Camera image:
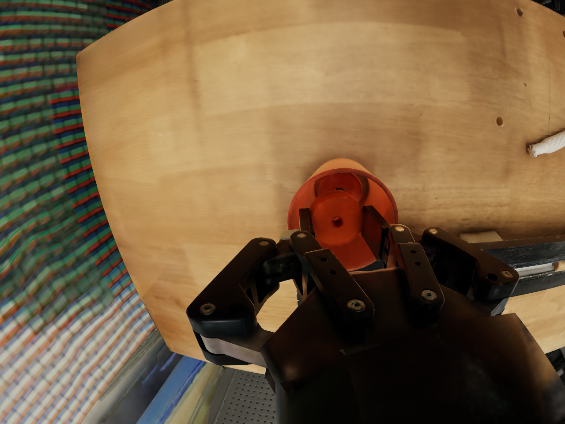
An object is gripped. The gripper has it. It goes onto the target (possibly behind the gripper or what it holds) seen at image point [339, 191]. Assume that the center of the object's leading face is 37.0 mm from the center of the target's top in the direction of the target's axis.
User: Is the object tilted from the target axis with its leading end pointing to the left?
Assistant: Yes
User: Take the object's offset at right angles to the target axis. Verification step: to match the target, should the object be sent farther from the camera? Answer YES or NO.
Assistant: NO
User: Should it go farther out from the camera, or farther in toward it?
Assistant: Farther in toward the camera, 4.3 mm.
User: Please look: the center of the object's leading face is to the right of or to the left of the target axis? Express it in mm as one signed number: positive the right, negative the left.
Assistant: -3.1
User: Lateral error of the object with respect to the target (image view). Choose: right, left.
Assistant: Left
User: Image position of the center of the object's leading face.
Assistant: (334, 215)
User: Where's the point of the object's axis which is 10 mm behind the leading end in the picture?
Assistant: (337, 221)
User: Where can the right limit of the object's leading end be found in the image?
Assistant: (360, 214)
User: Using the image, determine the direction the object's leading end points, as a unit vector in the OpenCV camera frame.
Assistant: [0.00, -0.38, 0.93]
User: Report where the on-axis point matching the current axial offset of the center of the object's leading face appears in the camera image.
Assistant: (339, 210)
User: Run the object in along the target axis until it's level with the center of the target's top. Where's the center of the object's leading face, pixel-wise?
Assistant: (335, 196)
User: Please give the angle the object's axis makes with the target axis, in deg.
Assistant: 12
